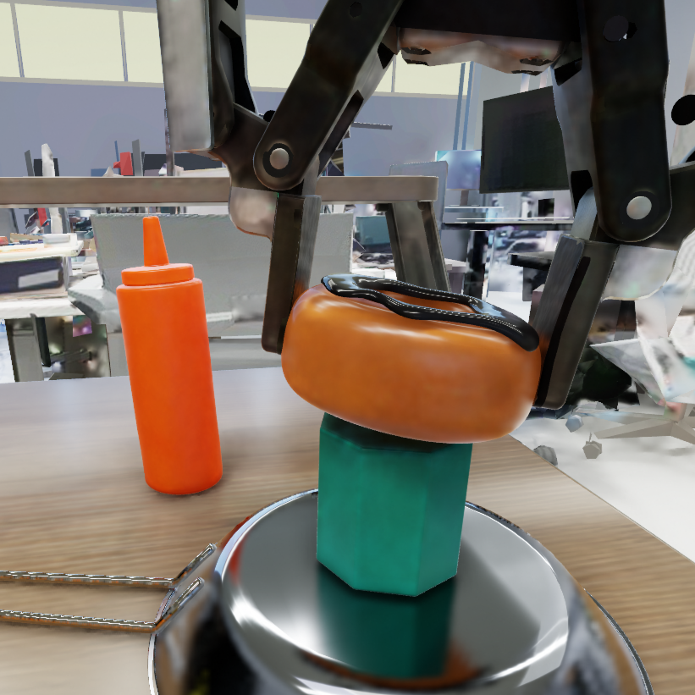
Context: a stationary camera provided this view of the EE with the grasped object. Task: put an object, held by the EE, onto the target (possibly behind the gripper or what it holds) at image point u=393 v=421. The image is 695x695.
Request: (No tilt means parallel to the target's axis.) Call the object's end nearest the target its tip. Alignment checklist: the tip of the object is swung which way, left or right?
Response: left
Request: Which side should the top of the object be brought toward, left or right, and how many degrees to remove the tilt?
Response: Left, 8°
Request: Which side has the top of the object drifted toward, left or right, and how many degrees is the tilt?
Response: Right, 8°
